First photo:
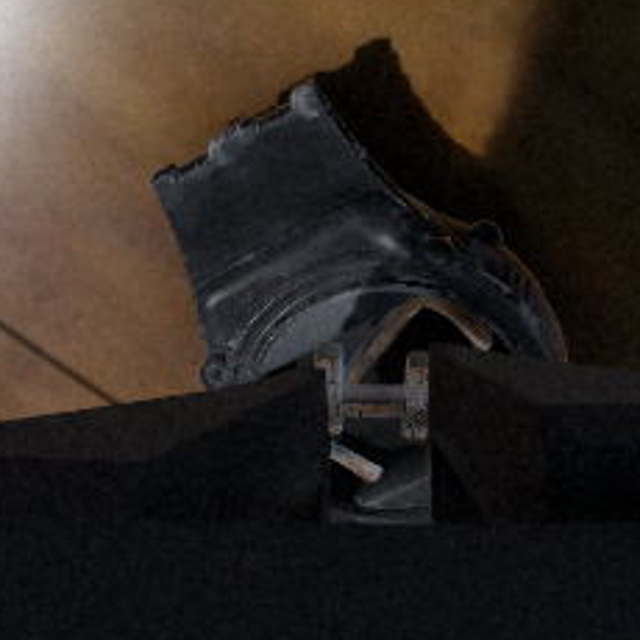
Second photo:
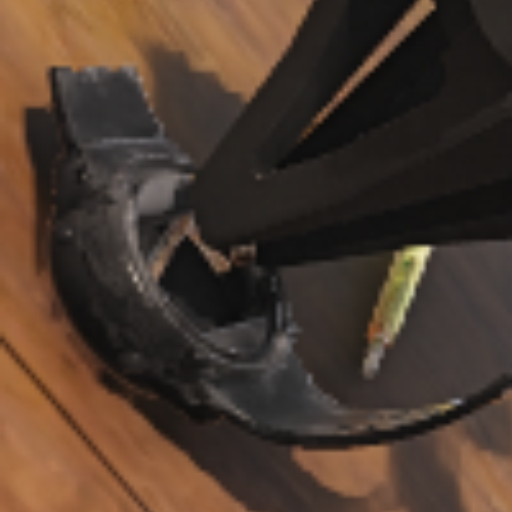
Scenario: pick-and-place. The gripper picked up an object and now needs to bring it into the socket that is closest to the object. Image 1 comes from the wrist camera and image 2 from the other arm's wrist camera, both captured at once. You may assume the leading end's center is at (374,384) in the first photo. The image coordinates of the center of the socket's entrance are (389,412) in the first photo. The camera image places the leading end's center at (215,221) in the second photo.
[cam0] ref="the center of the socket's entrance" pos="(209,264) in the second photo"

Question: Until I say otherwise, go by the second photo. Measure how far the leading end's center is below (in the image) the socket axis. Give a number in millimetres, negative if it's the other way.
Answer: -6.6
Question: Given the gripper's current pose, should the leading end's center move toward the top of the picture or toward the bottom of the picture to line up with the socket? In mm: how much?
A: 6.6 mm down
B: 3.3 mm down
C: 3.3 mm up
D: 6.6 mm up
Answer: A
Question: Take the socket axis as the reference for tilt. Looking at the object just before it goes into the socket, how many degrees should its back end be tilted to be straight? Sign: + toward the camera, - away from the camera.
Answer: -4.2°
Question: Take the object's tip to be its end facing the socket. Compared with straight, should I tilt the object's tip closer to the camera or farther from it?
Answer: Closer to the camera.
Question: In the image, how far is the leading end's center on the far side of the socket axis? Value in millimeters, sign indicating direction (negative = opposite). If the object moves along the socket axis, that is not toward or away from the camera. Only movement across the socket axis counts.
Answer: 2.7
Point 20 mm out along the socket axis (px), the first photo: (388,512)
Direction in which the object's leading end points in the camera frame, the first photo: [-0.03, -0.60, 0.80]
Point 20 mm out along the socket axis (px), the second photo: (306,219)
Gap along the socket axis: 3.7 mm
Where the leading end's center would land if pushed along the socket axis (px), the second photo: (196,229)
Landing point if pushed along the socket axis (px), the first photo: (374,368)
